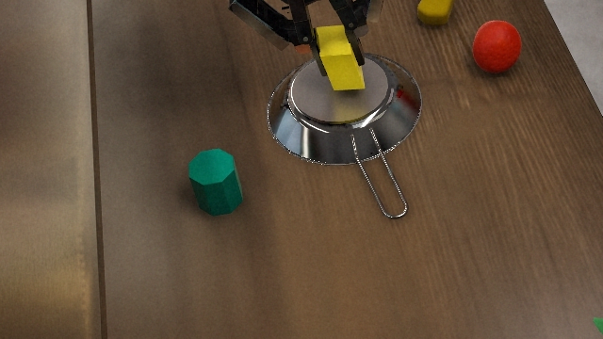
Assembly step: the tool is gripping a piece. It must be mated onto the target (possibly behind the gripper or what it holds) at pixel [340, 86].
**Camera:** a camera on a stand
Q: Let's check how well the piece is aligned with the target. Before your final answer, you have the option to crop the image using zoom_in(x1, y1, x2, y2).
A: zoom_in(210, 0, 450, 240)
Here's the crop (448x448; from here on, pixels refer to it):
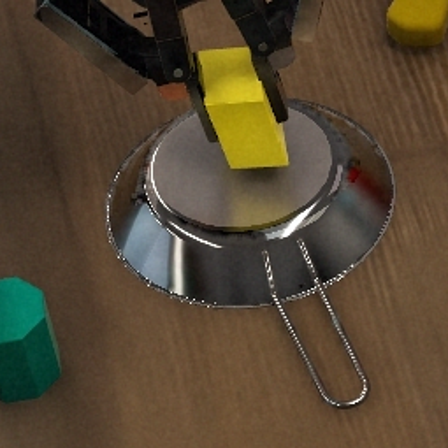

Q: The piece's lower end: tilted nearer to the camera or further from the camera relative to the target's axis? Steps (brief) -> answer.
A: Lower end at (255, 140)
30 mm back along its center line: (236, 91)
If it were straight, that would be at (249, 92)
The difference has a component of 3.2 px further from the camera
At about 1.52 px/mm, that's 3.2 / 1.52 = 2.1 mm
Its rear end leans asin(2.1 / 30) = 4° that way, so its lower end points nearer to the camera
Answer: nearer

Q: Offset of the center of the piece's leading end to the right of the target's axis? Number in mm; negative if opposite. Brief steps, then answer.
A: Lower end at (255, 140), target at (243, 162)
Gap along the axis ≈ 10.3 mm
Pushed straight on, it lands at (258, 156)
Its miss has a component of 15.2 px to the right
Scale that way ≈ 2.17 px/mm
Offset = 15.2 / 2.17 = 7.0 mm
Answer: 7.0

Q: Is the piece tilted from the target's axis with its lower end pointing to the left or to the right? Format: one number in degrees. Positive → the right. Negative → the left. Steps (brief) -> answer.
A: Lower end at (255, 140)
30 mm back along its center line: (236, 91)
If it were straight, that would be at (249, 92)
The difference has a component of 12.0 px to the left
At about 2.24 px/mm, that's 12.0 / 2.24 = 5.4 mm
Its rear end leans asin(5.4 / 30) = 10° that way, so its lower end points to the right
Answer: 10
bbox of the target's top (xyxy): [146, 94, 342, 234]
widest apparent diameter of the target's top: 198 px
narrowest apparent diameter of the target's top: 138 px
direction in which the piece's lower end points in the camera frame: [0.31, 0.66, 0.68]
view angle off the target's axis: 46°
